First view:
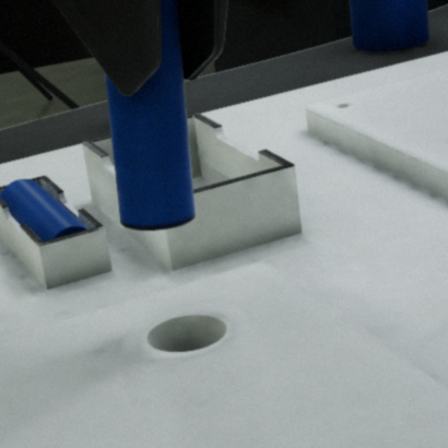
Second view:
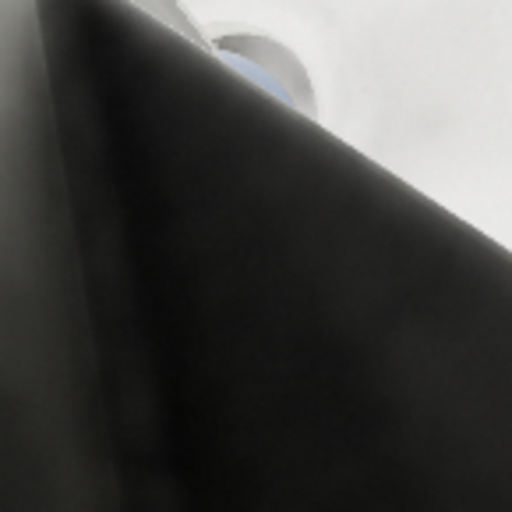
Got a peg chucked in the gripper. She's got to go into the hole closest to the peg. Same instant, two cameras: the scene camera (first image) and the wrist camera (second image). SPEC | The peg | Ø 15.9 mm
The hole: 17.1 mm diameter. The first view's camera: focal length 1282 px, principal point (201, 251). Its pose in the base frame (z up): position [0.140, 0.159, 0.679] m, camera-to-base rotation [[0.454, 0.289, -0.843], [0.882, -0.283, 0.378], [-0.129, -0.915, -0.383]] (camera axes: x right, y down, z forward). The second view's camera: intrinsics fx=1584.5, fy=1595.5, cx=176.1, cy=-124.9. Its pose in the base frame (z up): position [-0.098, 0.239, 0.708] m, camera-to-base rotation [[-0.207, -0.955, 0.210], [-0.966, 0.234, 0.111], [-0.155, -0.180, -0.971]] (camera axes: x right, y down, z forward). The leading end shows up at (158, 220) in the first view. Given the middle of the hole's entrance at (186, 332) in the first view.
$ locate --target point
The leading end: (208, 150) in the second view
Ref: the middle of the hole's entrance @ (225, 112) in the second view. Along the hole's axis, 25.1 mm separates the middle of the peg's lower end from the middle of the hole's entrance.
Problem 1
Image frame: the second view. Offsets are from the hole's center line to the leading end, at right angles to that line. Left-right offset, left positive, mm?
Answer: -2 mm

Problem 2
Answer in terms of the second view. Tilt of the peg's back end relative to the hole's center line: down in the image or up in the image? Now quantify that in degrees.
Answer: 5.7 degrees down

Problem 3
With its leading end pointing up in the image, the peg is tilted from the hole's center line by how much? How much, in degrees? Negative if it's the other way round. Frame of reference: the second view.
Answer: 5.7

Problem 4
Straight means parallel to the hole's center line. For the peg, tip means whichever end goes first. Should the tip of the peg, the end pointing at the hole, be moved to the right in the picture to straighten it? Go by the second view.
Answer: No

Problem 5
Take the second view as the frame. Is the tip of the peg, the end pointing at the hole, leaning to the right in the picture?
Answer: Yes

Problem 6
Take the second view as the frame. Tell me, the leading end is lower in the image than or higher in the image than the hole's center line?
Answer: lower

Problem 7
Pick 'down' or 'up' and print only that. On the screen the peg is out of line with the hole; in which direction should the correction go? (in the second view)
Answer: up
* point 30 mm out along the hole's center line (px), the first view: (167, 203)
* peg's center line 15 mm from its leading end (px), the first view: (151, 151)
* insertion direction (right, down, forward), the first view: [0.13, 0.91, 0.38]
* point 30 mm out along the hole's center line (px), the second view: (176, 98)
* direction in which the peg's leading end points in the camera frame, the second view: [0.23, 0.08, 0.97]
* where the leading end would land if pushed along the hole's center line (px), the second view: (244, 154)
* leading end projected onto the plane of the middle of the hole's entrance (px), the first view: (174, 327)

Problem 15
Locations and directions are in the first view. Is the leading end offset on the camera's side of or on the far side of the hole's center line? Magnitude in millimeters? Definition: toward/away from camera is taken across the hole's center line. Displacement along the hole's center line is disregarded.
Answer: 3 mm to the far side
